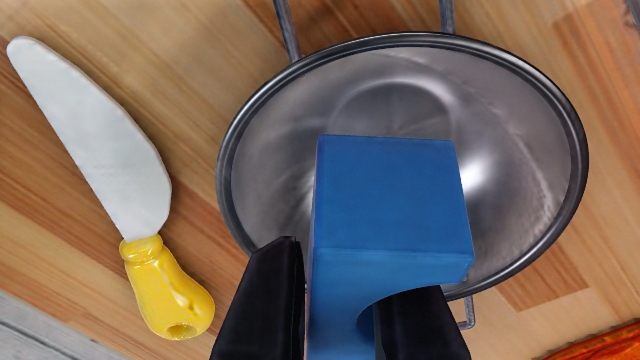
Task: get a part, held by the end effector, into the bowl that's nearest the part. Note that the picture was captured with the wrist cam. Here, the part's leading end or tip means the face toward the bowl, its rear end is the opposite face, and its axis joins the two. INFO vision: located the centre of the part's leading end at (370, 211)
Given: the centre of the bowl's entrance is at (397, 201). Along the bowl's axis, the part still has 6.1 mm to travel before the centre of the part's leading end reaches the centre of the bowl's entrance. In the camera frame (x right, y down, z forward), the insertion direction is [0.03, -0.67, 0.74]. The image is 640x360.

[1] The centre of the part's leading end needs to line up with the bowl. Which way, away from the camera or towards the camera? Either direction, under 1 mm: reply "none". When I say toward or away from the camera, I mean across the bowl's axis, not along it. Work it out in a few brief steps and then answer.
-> Leading end at (370, 211), bowl at (397, 201)
Gap along the axis ≈ 6.1 mm
Pushed straight in, it lands at (369, 195)
Its miss has a component of 8.2 px towards the camera
Scale that way ≈ 2.7 px/mm
Offset = 8.2 / 2.7 = 3.0 mm
Answer: Away

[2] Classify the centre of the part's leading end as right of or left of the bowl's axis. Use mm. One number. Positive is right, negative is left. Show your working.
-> Leading end at (370, 211), bowl at (397, 201)
Gap along the axis ≈ 6.1 mm
Pushed straight in, it lands at (369, 195)
Its miss has a component of 27.5 px left
Scale that way ≈ 3.77 px/mm
Offset = 27.5 / 3.77 = 7.3 mm
Answer: -7.3

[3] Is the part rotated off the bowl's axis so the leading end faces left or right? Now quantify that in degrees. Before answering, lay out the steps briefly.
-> Leading end at (370, 211)
30 mm back along its center line: (374, 323)
If it were straight, that would be at (375, 311)
The difference has a component of 2.2 px left
At about 4.58 px/mm, that's 2.2 / 4.58 = 0.5 mm
Its rear end leans asin(0.5 / 30) = 1° that way, so its leading end points right
Answer: 1° right

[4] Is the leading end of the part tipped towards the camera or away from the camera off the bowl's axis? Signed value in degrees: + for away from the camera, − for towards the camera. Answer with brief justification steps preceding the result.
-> Leading end at (370, 211)
30 mm back along its center line: (374, 323)
If it were straight, that would be at (375, 311)
The difference has a component of 14.3 px away from the camera
At about 2.62 px/mm, that's 14.3 / 2.62 = 5.5 mm
Its rear end leans asin(5.5 / 30) = 11° that way, so its leading end points towards the camera
Answer: -11

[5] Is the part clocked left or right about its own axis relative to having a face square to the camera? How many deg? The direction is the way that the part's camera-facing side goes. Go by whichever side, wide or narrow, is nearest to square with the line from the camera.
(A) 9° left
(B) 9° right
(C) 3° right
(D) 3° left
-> B

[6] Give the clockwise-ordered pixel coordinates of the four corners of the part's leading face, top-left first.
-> (317, 130), (458, 138), (407, 269), (306, 264)

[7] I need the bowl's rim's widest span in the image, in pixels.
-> 350

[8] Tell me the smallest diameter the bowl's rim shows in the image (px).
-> 253

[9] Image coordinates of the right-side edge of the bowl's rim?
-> (575, 188)

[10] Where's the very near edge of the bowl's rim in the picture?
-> (388, 47)

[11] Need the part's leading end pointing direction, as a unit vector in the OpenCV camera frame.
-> [0.02, -0.79, 0.61]

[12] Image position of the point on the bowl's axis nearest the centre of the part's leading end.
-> (399, 218)
